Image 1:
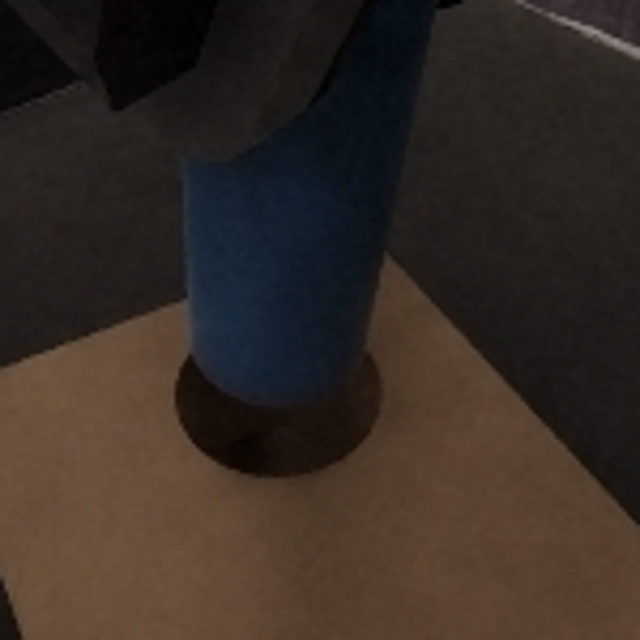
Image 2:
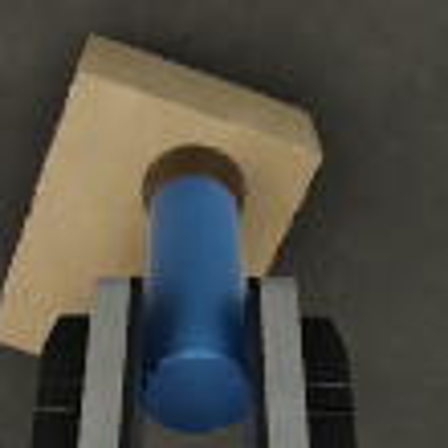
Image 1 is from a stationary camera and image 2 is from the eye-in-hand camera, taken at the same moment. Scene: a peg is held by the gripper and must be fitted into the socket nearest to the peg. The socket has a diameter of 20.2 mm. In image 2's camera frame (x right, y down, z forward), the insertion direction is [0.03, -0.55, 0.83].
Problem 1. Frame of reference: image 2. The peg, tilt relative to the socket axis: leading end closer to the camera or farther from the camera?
closer
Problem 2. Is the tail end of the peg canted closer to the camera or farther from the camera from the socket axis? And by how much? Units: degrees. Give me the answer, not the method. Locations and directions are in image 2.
5 deg farther
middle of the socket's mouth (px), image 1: [279, 388]
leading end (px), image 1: [278, 337]
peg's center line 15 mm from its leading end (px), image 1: [288, 216]
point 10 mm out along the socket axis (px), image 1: [277, 318]
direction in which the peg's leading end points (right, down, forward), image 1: [-0.11, 0.66, 0.74]
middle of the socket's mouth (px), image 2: [193, 193]
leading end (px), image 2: [193, 211]
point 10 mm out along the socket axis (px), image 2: [193, 216]
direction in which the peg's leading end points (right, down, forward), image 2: [0.02, -0.62, 0.78]
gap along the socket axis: 7.6 mm
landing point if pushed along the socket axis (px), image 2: [193, 193]
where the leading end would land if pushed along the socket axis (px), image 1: [279, 389]
